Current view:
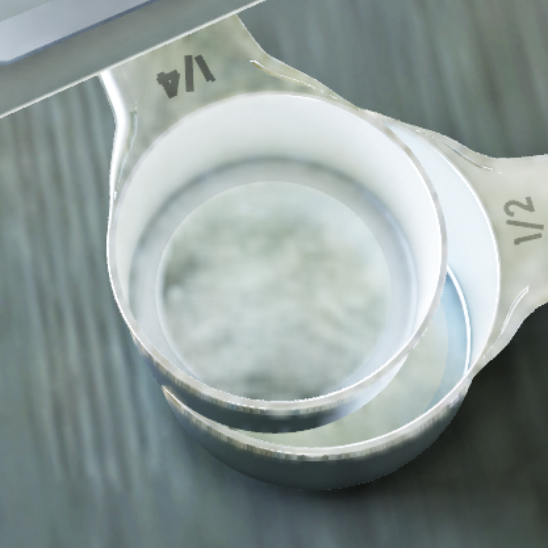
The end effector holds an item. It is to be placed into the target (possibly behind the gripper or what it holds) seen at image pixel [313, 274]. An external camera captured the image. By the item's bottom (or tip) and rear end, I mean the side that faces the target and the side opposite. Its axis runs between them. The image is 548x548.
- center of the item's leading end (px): (273, 293)
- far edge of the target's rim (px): (307, 109)
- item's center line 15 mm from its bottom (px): (275, 265)
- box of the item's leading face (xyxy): [125, 155, 420, 435]
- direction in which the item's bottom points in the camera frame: [-0.02, 0.33, 0.94]
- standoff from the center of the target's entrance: 25.9 mm
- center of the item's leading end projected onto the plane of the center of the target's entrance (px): (276, 346)
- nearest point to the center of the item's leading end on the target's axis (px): (312, 218)
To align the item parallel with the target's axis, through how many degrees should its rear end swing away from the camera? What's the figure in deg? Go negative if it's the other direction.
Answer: +4.1
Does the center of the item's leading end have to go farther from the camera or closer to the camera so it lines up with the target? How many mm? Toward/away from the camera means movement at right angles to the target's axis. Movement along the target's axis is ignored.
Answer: 14.4 mm farther
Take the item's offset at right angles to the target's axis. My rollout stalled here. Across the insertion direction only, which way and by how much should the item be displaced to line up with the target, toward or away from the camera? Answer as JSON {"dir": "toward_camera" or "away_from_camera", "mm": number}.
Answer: {"dir": "away_from_camera", "mm": 14.4}
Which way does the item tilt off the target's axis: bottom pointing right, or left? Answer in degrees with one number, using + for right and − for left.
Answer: -2.7
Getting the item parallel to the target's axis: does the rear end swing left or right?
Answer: left
